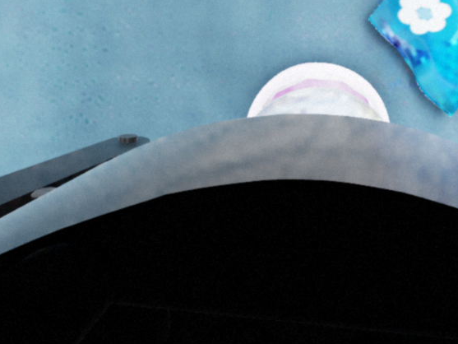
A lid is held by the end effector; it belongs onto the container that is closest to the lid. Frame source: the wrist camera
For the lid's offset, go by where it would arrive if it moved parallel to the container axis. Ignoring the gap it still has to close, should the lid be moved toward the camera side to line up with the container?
Yes
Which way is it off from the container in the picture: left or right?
Left
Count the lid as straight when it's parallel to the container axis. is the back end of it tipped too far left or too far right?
left
